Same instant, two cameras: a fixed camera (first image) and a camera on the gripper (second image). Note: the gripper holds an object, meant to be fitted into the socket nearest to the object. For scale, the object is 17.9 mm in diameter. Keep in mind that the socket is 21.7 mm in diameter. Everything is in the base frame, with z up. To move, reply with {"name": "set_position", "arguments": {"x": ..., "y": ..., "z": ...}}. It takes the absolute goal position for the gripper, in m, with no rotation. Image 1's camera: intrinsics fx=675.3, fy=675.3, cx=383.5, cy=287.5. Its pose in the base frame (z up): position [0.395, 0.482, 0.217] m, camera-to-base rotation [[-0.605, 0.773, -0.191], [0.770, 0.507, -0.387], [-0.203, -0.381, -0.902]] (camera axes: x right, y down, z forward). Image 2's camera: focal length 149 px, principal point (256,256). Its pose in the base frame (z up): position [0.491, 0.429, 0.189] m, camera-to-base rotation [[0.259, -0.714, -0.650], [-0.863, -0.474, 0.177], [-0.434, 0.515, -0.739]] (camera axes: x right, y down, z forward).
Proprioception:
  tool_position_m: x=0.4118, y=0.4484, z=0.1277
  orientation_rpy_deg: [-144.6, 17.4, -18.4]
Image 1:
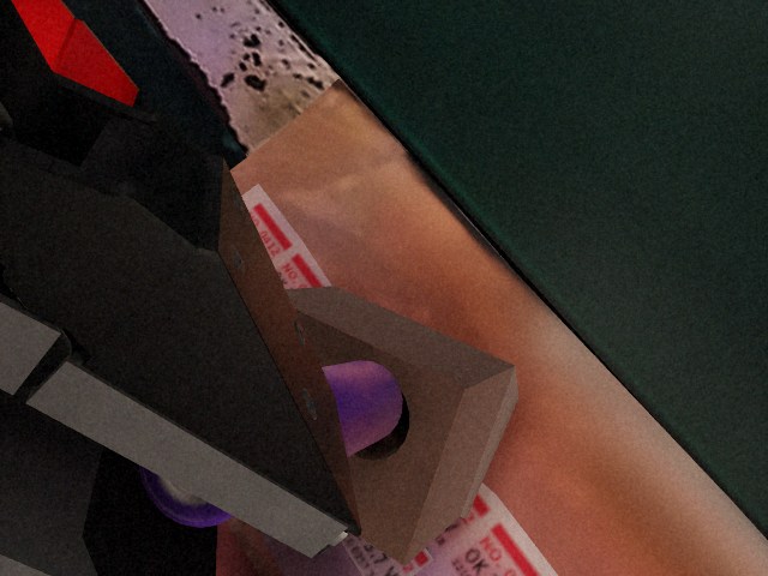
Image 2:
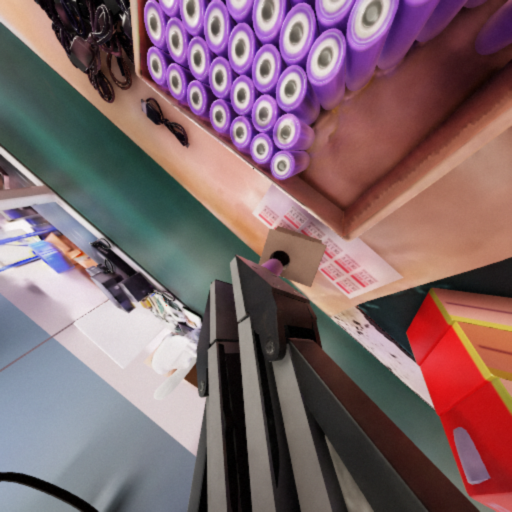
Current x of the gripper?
0.4118 m
